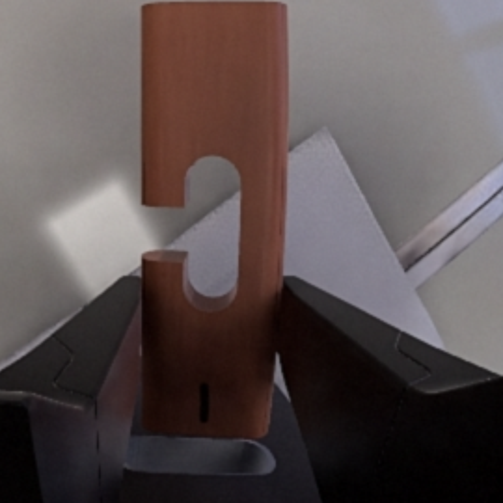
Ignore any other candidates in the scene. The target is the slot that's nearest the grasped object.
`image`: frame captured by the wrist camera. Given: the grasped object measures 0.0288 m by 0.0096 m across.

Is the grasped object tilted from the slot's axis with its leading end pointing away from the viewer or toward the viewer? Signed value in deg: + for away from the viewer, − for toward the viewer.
6
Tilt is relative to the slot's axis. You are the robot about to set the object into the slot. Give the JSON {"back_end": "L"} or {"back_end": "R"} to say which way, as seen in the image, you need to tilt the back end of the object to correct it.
{"back_end": "R"}
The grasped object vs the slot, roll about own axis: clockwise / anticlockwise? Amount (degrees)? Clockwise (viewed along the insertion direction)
clockwise, 14°
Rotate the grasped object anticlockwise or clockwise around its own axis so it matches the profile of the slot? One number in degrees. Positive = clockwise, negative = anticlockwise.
-14
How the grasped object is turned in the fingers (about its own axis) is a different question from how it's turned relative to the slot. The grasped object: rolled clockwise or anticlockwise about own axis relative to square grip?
clockwise
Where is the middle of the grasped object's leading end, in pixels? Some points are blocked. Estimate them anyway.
(204, 424)
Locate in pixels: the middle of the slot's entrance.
(196, 455)
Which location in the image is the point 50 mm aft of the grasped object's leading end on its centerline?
(213, 204)
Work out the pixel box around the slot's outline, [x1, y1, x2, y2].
[121, 436, 269, 473]
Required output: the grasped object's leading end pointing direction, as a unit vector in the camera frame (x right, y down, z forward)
[0.00, 0.99, 0.16]
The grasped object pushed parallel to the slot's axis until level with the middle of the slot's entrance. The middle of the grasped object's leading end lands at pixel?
(198, 456)
